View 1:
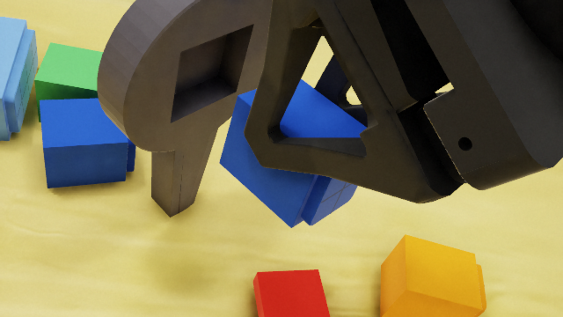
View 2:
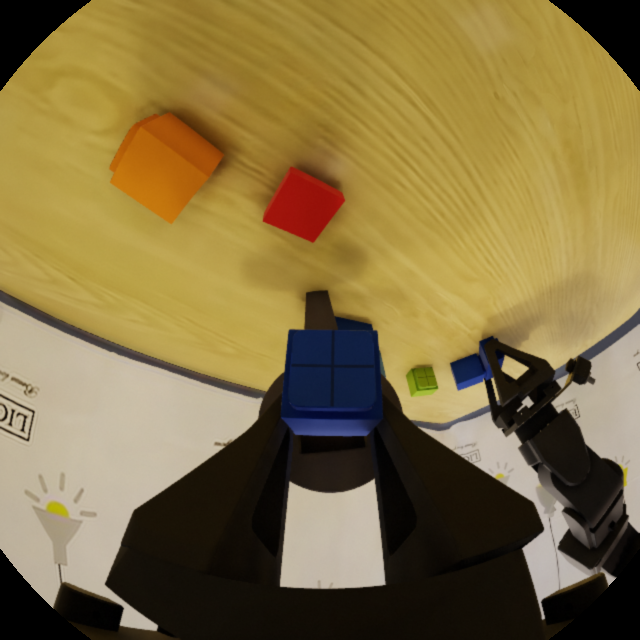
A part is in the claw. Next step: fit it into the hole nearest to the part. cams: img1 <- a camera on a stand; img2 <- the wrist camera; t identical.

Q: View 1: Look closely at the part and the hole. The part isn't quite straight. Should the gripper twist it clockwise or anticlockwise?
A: anticlockwise

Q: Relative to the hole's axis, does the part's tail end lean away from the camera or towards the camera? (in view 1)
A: towards

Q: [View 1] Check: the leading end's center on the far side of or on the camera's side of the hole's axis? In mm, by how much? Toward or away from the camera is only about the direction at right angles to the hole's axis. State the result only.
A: camera's side, 1 mm
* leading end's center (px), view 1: (257, 118)
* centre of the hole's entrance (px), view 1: (211, 74)
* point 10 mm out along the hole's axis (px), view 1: (228, 89)
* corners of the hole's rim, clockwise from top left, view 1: (180, 51), (254, 23), (236, 91), (170, 123)
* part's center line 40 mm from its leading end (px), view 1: (336, 183)
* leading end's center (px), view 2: (331, 401)
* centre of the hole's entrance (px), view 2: (330, 418)
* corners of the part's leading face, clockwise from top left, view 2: (299, 369), (365, 370), (367, 436), (294, 434)
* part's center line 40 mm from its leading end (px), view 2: (332, 369)
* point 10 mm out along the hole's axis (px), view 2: (329, 413)
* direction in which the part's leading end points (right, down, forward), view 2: [0.03, 0.53, 0.85]
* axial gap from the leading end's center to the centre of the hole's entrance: 28 mm
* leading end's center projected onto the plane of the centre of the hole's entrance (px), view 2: (332, 418)
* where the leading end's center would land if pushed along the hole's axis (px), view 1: (209, 74)

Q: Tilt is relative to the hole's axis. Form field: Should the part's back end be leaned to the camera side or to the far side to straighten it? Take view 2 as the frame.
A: The back end should be leaned 5° to the far side.
